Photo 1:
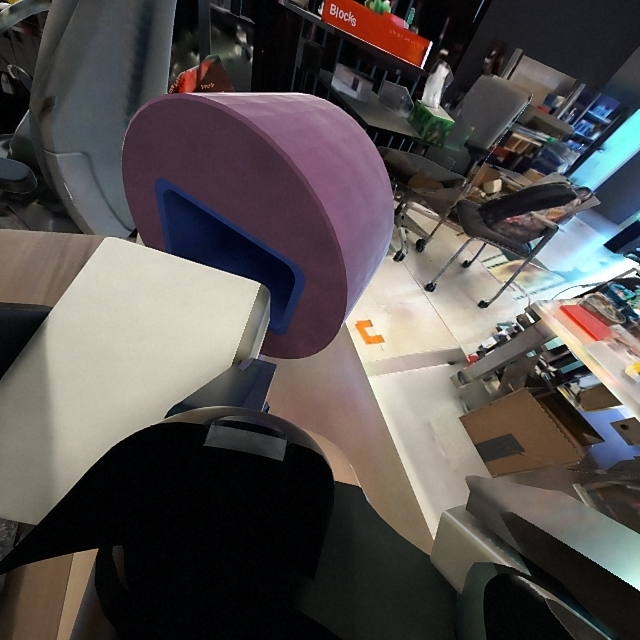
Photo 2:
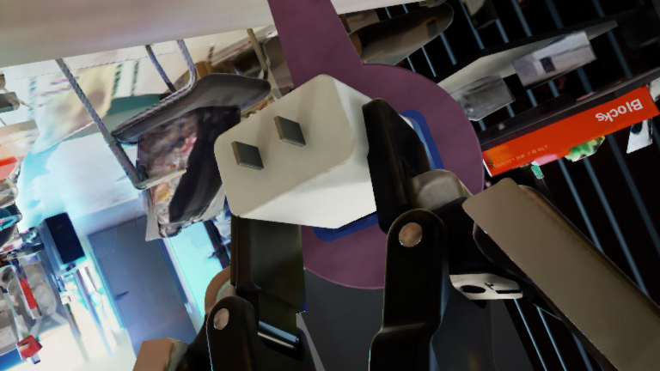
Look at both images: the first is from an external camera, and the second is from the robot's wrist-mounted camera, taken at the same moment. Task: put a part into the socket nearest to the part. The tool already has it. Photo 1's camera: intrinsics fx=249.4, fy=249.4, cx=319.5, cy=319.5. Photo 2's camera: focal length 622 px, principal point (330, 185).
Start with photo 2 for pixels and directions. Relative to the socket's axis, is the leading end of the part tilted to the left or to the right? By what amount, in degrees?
24° right

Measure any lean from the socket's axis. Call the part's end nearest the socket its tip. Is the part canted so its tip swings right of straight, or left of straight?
Right

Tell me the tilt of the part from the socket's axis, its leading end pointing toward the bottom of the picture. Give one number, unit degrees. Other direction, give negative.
8

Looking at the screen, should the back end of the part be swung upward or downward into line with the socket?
downward

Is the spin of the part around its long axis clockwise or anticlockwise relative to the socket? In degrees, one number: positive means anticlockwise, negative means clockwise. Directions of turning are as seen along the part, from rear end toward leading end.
1

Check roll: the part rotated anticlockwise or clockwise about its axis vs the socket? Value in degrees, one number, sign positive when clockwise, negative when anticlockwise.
-1
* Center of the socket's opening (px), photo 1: (226, 267)
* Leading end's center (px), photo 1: (200, 284)
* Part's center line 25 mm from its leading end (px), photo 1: (153, 379)
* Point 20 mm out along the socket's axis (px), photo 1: (165, 307)
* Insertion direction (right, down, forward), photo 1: [0.45, -0.60, 0.66]
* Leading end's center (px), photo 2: (368, 175)
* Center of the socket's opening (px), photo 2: (369, 176)
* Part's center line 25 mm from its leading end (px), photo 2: (328, 162)
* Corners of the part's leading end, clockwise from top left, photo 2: (308, 167), (408, 113), (436, 184), (330, 233)
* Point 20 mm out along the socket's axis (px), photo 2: (367, 176)
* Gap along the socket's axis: 0.009 m
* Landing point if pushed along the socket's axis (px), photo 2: (369, 175)
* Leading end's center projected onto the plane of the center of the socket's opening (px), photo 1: (225, 267)
